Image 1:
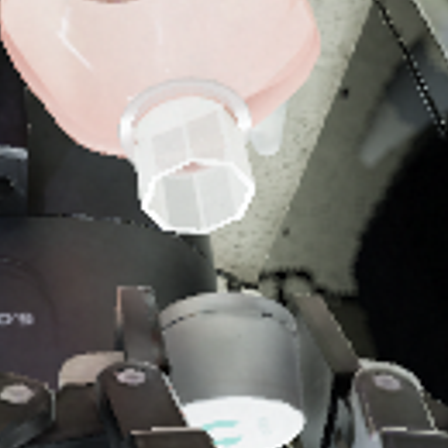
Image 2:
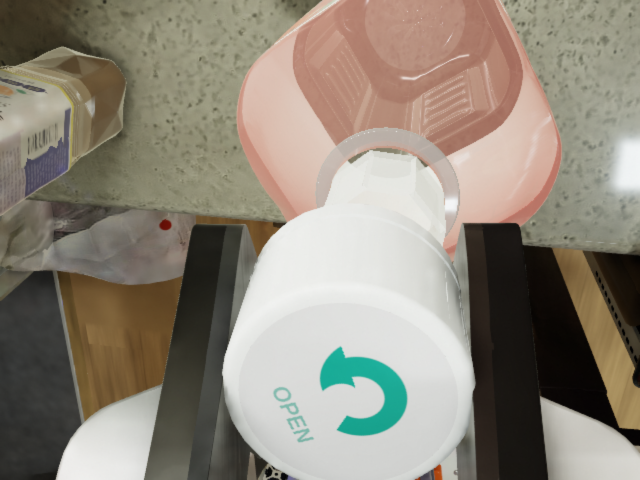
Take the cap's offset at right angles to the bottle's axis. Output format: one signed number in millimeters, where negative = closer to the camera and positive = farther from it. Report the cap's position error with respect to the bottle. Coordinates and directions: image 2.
-6
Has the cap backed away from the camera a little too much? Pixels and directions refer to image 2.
No
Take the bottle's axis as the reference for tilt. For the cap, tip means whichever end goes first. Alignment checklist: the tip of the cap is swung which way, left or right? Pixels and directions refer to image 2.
left
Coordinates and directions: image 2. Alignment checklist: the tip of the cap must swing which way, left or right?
right
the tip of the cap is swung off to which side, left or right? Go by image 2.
left
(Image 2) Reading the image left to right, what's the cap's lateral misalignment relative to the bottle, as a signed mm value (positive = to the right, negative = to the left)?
-3 mm
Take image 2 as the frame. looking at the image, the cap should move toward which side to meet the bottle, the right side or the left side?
the right side
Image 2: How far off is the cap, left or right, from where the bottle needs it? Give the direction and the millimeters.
3 mm left
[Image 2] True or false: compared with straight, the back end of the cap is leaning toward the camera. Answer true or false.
true
